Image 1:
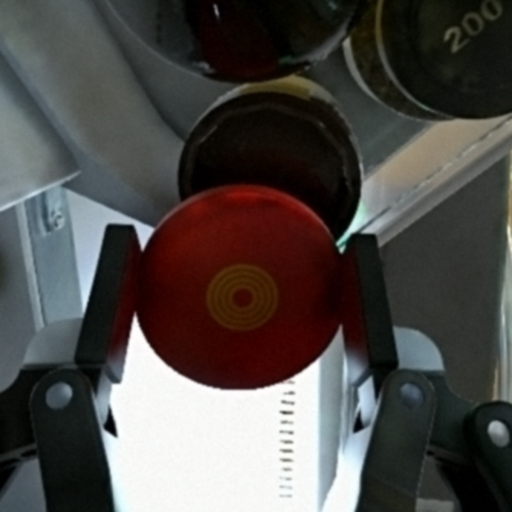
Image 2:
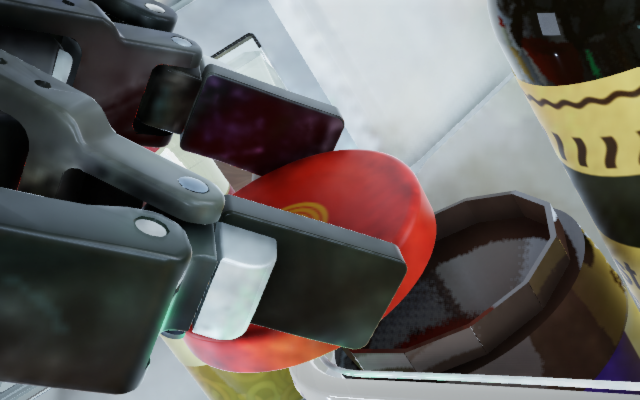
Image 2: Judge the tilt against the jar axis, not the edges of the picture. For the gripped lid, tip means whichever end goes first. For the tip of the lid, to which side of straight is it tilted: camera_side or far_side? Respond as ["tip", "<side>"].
["tip", "far_side"]
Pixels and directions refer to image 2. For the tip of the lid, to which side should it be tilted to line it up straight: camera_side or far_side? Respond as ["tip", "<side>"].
["tip", "camera_side"]
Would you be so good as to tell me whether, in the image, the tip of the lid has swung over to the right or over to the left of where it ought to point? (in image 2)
It has swung 3.4° over to the left.
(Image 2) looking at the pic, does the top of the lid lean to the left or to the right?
right
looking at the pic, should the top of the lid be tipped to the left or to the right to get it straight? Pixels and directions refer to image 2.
left
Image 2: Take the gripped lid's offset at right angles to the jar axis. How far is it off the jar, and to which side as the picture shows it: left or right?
26.0 mm to the left
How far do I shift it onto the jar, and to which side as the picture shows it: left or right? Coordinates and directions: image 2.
26.0 mm to the right
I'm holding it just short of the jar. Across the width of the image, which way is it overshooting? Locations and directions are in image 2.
To the left.
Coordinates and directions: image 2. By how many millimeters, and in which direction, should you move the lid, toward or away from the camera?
7.4 mm toward the camera
